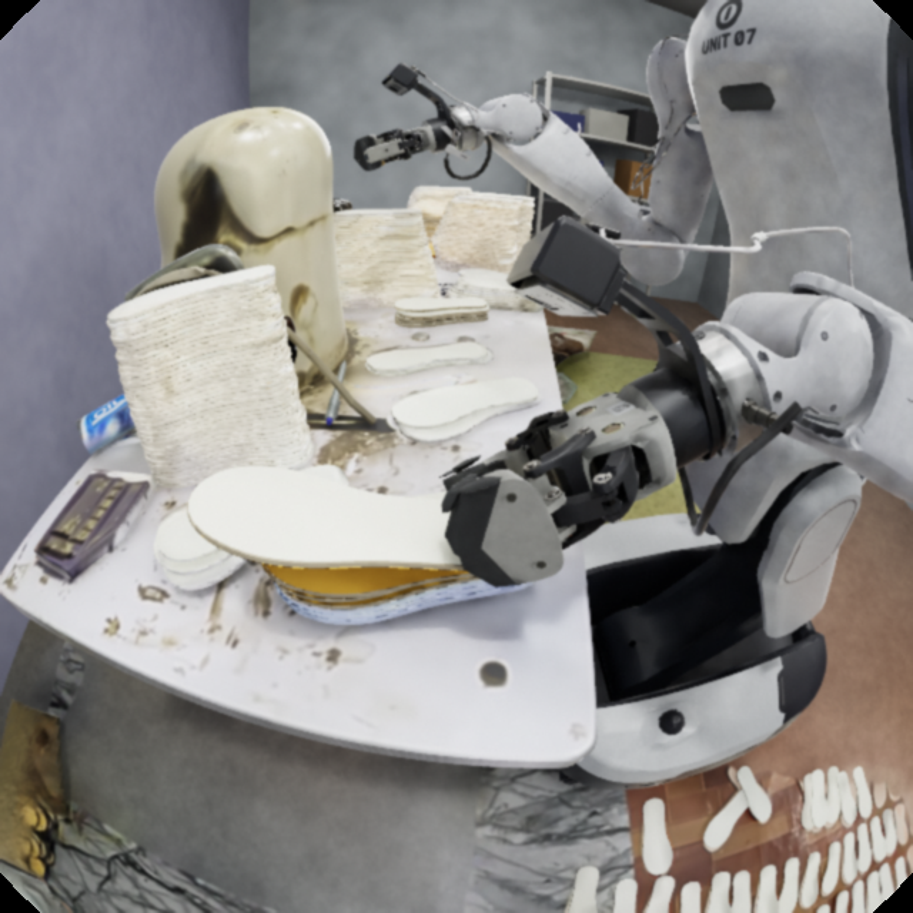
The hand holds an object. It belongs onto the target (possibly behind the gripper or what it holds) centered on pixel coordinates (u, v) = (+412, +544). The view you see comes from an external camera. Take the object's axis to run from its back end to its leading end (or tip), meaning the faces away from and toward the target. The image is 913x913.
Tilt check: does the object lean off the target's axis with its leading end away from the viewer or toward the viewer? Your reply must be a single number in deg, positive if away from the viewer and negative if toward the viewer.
-7
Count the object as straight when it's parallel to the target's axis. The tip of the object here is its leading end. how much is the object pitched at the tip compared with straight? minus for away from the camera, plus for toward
+7°
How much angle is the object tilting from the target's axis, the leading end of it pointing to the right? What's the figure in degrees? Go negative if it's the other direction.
-15
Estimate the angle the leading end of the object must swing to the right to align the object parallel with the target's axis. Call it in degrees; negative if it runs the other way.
15
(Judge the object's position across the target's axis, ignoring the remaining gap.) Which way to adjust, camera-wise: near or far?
Far.
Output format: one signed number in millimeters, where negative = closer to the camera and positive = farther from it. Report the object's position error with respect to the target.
-10.1
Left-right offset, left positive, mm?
29.1 mm
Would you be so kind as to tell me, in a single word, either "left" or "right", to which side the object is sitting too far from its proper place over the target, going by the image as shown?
left
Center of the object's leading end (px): (359,529)
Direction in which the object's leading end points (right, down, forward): [-0.24, 0.84, 0.49]
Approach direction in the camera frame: [-0.02, 0.76, 0.64]
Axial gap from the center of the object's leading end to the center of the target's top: 32.3 mm
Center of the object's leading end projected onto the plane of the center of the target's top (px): (366,564)
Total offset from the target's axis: 30.8 mm
